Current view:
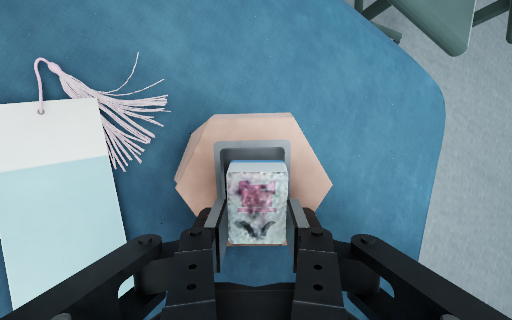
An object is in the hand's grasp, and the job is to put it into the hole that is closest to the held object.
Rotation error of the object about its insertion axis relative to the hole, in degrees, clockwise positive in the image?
+2
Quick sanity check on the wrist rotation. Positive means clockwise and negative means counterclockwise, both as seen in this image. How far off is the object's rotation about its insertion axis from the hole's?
2°
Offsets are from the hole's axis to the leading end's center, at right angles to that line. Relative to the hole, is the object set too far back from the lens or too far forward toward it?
Too far back from the lens, 4.4 mm.
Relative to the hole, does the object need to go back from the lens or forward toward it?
Forward toward the lens, 4.4 mm.
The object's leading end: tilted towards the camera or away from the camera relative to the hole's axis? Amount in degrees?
0°
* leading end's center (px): (257, 194)
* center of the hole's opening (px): (253, 186)
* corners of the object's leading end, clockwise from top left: (229, 159), (285, 159), (282, 225), (231, 225)
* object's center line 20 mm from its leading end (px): (257, 208)
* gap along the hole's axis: 0.3 mm
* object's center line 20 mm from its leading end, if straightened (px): (256, 208)
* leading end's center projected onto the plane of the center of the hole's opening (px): (257, 193)
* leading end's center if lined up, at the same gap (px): (253, 187)
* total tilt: 1°
